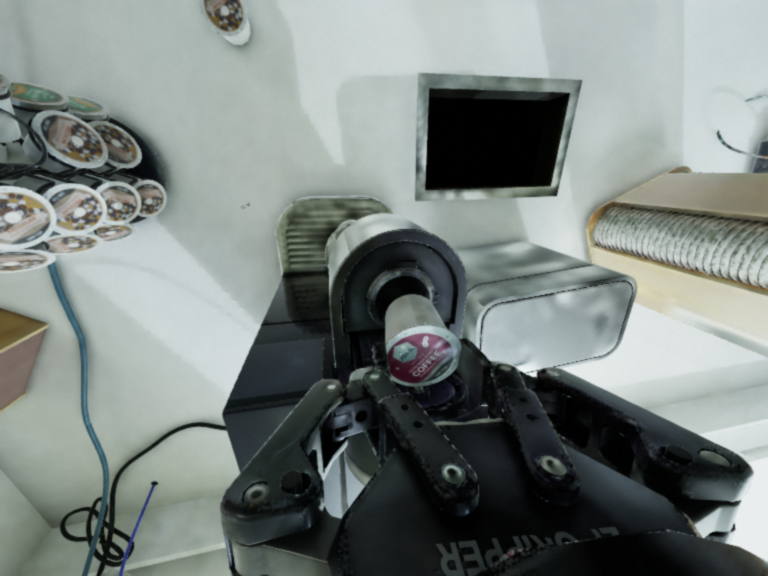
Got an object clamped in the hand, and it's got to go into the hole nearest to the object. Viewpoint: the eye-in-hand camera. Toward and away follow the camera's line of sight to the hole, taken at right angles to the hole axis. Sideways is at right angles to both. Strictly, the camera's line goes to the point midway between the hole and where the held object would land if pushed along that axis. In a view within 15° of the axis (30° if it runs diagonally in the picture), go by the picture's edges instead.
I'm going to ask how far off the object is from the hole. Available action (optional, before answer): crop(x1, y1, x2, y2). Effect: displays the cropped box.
crop(340, 240, 500, 400)
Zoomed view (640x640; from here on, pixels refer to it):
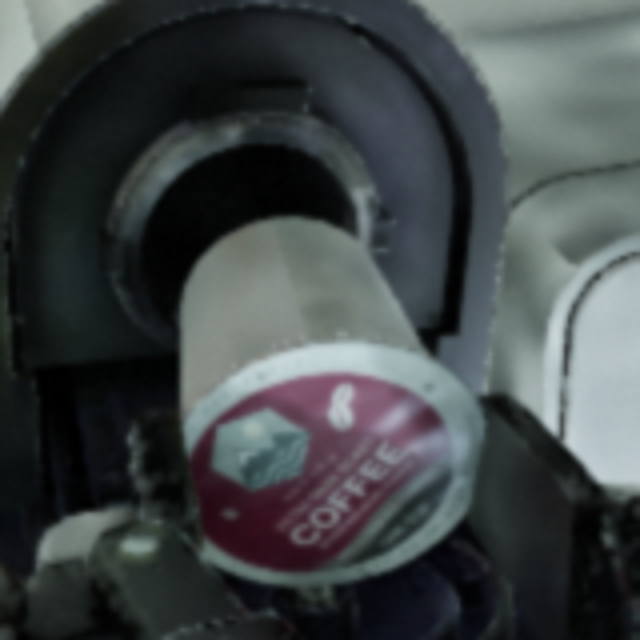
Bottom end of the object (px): (280, 300)
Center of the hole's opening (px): (250, 248)
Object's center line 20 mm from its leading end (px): (299, 369)
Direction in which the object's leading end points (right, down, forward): [-0.08, -0.50, 0.86]
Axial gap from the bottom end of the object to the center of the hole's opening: 0.0227 m
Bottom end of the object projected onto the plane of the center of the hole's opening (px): (250, 248)
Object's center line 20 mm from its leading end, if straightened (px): (312, 356)
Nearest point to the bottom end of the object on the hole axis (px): (281, 300)
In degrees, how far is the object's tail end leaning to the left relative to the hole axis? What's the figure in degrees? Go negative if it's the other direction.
9
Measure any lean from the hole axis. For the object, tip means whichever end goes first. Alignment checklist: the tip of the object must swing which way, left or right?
left
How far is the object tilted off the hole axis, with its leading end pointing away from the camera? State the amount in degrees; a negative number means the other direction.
-3
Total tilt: 10°
